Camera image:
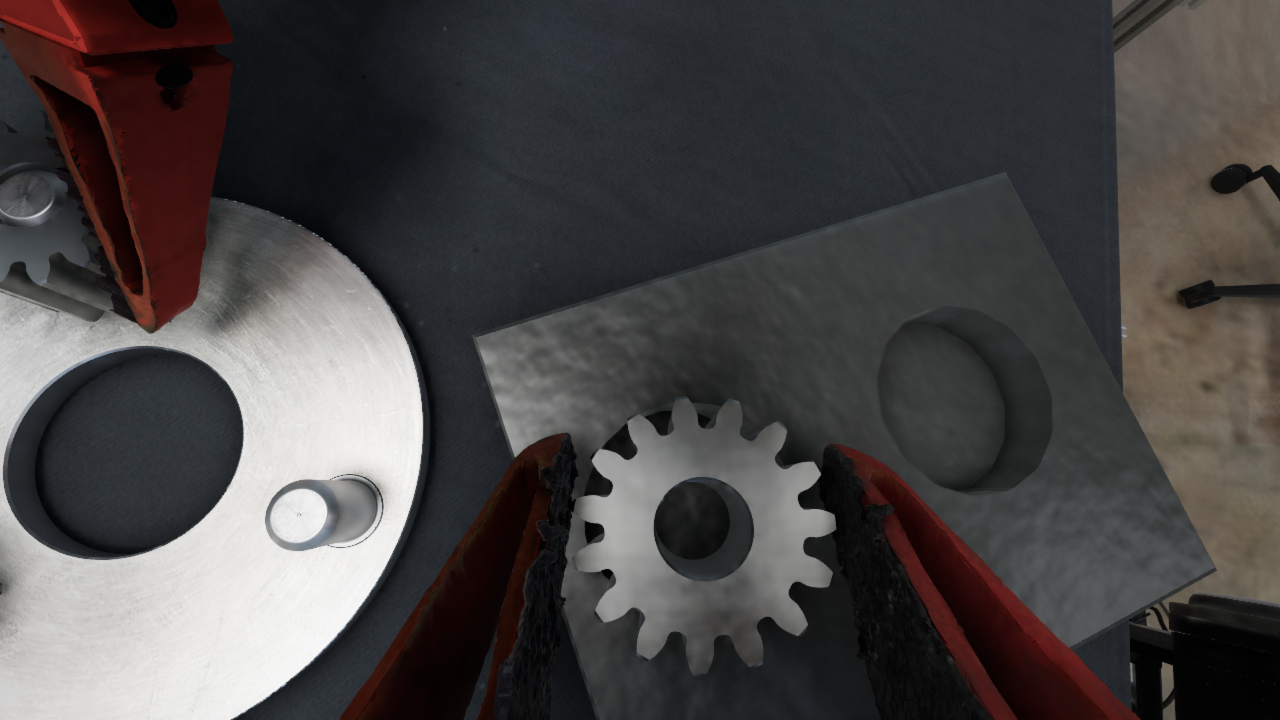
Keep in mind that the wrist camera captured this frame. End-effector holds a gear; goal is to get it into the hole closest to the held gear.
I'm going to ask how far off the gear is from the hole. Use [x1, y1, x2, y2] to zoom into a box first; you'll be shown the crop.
[430, 310, 840, 720]
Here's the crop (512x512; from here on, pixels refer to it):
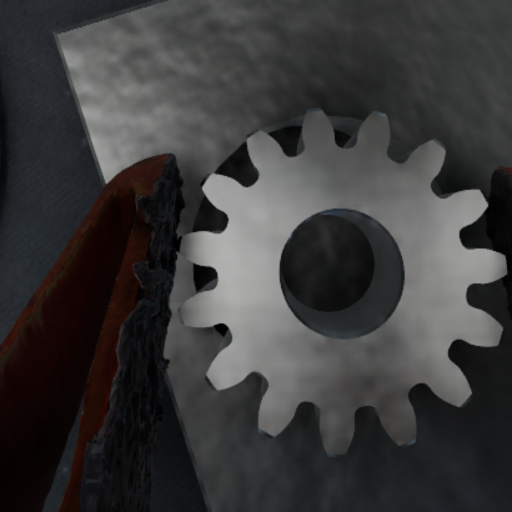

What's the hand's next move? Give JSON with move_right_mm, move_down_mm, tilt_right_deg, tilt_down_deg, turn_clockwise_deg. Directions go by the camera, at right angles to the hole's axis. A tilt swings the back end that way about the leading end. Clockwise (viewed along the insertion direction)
{"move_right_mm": 1.8, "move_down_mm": -2.0, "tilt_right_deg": 9, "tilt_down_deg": 0, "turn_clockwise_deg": 0}

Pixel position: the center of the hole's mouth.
[327, 247]

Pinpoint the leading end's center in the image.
[327, 262]

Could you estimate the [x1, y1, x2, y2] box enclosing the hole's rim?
[192, 115, 455, 393]

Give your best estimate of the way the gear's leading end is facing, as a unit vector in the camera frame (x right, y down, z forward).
[0.02, 0.23, 0.97]

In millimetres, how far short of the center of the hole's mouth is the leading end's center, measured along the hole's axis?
Can't tell exactly from nearly end-on: probably 0 to 10 mm. A look from the side would settle it.

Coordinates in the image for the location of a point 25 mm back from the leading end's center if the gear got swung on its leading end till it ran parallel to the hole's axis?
[372, 273]

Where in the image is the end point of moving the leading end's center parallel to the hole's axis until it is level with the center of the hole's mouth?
[317, 260]
